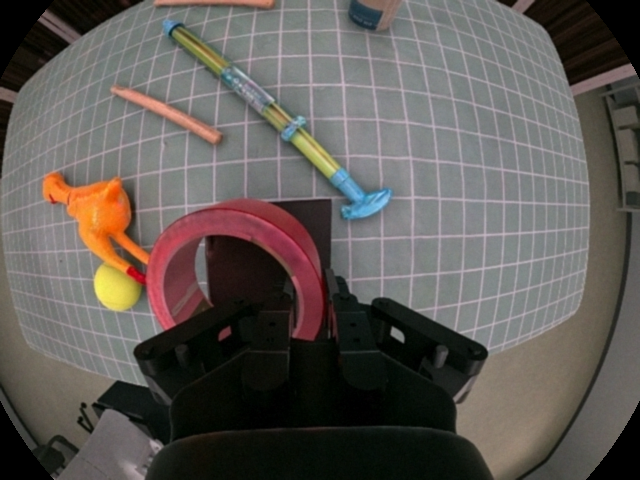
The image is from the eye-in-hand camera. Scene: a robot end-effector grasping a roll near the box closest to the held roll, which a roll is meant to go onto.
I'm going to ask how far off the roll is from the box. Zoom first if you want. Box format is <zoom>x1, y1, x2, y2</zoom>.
<zoom>150, 150, 410, 410</zoom>
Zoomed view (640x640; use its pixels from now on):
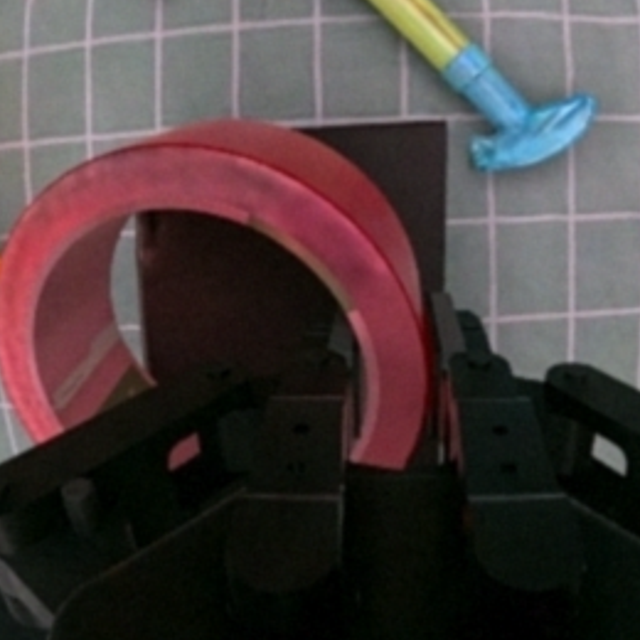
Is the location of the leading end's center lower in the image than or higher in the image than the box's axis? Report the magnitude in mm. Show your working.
Leading end at (236, 305), box at (284, 314)
Gap along the axis ≈ 13.3 mm
Pushed straight on, it lands at (246, 294)
Its miss has a component of 19.5 px up in the image
Scale that way ≈ 3.16 px/mm
Offset = 19.5 / 3.16 = 6.2 mm
Answer: Higher, 6.2 mm
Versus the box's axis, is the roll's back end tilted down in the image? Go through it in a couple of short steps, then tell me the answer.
Leading end at (236, 305)
30 mm back along its center line: (210, 355)
If it were straight, that would be at (207, 335)
The difference has a component of 20.7 px down in the image
At about 3.96 px/mm, that's 20.7 / 3.96 = 5.2 mm
Its back end leans asin(5.2 / 30) = 10° that way, so its leading end points up in the image
Answer: Yes
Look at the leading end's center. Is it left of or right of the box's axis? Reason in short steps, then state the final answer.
Leading end at (236, 305), box at (284, 314)
Gap along the axis ≈ 13.3 mm
Pushed straight on, it lands at (246, 294)
Its miss has a component of 36.7 px left
Scale that way ≈ 3.17 px/mm
Offset = 36.7 / 3.17 = 11.6 mm
Answer: Left
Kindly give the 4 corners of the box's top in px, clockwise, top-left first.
(130, 127), (449, 126), (440, 479), (155, 467)
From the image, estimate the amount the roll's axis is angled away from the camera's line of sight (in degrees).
28°
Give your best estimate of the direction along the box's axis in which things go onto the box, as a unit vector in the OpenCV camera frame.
[-0.05, -0.11, 0.99]
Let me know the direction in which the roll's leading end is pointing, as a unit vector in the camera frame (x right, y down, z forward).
[-0.06, -0.28, 0.96]
